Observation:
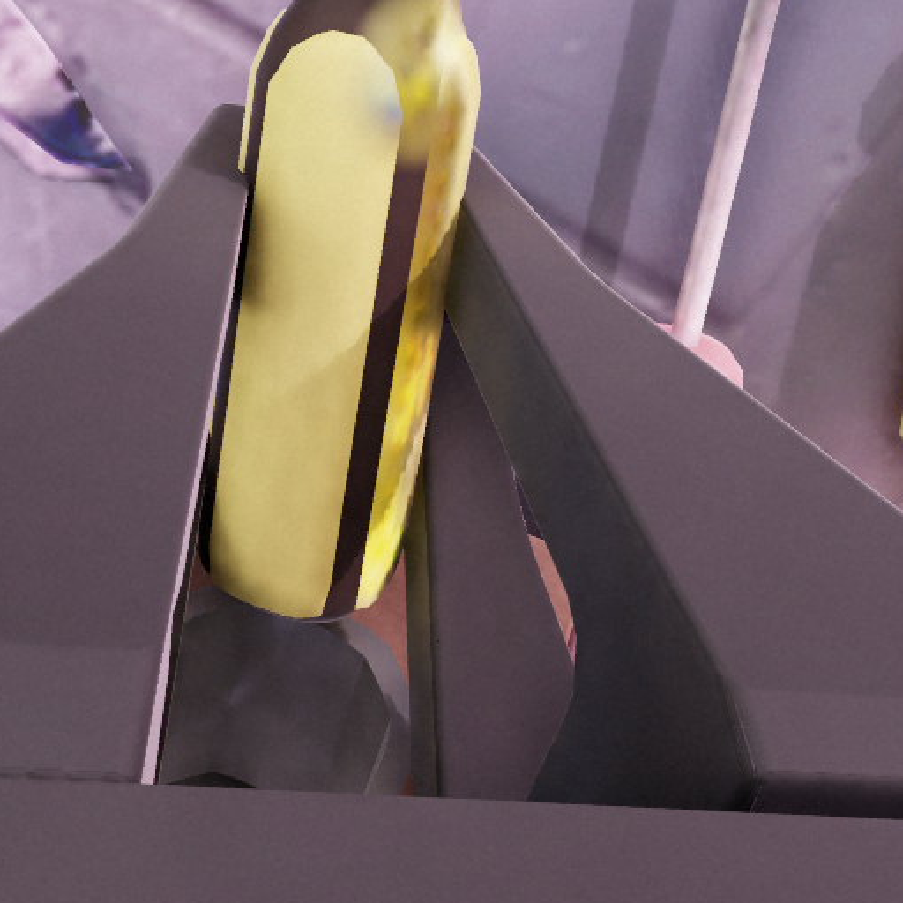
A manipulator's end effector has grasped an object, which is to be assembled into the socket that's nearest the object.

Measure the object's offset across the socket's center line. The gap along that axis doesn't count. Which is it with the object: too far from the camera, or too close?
Too far from the camera, 5.2 mm.
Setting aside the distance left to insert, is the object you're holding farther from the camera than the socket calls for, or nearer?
Farther
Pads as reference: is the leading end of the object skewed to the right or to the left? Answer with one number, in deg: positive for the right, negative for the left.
0
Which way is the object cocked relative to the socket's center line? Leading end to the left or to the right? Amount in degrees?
6 degrees right
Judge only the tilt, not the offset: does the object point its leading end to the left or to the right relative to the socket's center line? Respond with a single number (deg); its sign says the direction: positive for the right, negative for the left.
+6
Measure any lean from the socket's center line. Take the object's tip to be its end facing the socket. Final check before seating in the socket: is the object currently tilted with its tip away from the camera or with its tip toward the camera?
It is tilted with its tip 16° toward the camera.
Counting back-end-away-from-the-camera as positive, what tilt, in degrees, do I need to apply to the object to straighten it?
-16 degrees
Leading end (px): (293, 583)
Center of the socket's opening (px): (263, 717)
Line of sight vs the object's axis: 55 degrees
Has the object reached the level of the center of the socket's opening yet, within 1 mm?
No
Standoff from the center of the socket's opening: 11.1 mm
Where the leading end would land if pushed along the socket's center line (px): (271, 663)
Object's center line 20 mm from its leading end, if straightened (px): (338, 420)
